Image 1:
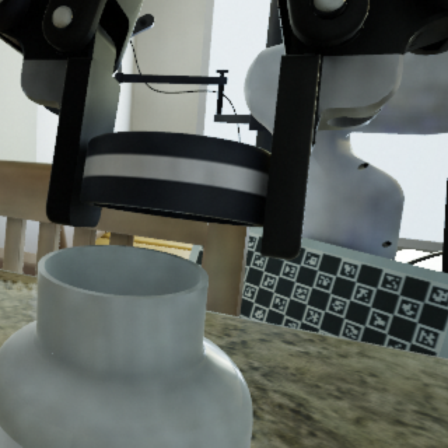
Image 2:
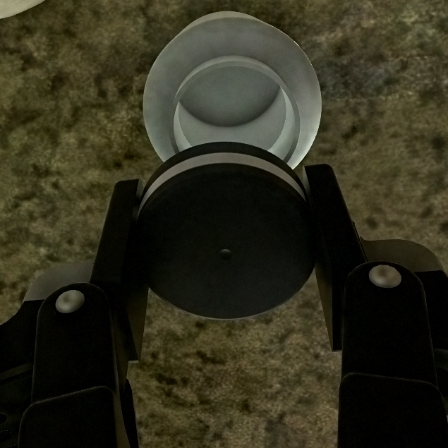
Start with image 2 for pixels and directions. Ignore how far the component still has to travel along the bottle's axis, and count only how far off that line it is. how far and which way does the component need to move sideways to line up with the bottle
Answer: 4.0 mm right

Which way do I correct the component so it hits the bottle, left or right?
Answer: right

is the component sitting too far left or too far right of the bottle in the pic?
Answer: too far left

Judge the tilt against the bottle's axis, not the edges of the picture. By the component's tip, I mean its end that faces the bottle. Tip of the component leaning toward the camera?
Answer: Yes

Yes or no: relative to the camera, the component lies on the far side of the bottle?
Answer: Yes

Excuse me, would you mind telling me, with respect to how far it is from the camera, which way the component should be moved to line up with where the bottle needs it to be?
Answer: Nearer the camera
